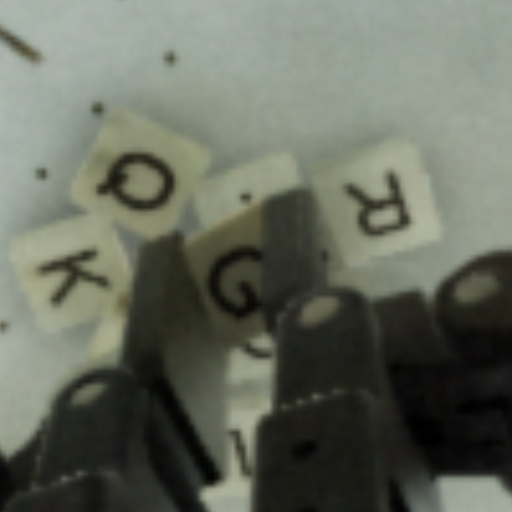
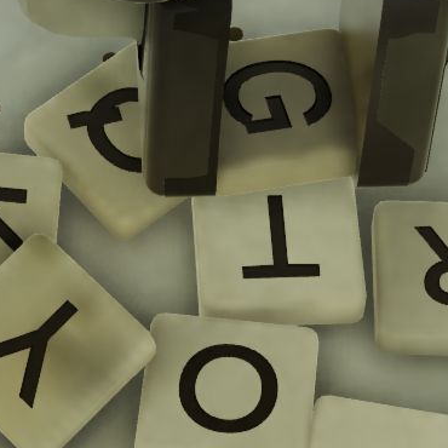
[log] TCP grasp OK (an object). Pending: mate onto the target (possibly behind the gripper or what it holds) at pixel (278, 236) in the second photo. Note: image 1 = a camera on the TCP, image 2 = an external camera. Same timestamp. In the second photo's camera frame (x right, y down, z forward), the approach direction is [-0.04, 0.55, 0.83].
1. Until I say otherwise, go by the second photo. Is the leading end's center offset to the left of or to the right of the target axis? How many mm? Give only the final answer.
Left, 1.5 mm
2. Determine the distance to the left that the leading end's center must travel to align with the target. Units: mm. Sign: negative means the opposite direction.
-1.5
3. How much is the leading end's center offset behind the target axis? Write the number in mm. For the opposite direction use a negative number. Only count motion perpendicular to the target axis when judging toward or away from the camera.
0.4
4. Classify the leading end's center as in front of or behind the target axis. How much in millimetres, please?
Behind, 0.4 mm
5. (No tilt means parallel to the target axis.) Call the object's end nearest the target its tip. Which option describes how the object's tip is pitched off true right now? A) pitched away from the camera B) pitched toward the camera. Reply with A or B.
B
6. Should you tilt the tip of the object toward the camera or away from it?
away
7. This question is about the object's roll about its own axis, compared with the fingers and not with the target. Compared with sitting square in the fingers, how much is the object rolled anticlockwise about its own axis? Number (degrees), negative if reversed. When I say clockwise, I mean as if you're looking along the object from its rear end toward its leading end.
10
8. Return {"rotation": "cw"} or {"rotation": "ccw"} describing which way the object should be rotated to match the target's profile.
{"rotation": "cw"}
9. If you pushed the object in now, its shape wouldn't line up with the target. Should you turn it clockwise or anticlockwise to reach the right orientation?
Turn it clockwise.
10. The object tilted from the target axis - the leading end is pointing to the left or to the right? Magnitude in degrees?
Right, 1°
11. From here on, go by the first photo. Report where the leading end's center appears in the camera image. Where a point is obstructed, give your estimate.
[246, 270]
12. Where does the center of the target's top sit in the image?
[258, 222]
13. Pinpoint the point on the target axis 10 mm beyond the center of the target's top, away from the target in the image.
[257, 245]
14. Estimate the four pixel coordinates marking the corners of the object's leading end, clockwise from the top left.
[165, 250], [265, 191], [328, 290], [228, 346]
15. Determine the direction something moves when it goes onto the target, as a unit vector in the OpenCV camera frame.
[0.08, -0.34, 0.94]
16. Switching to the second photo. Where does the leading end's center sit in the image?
[275, 125]
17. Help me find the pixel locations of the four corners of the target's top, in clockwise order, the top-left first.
[191, 171], [354, 167], [369, 303], [200, 308]
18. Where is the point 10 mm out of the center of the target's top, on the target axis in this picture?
[283, 184]
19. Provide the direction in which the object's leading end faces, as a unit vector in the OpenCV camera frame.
[-0.04, 0.66, 0.75]
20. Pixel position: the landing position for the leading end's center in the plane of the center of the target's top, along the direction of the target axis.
[266, 232]
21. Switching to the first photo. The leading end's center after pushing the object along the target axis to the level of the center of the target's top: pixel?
[249, 222]
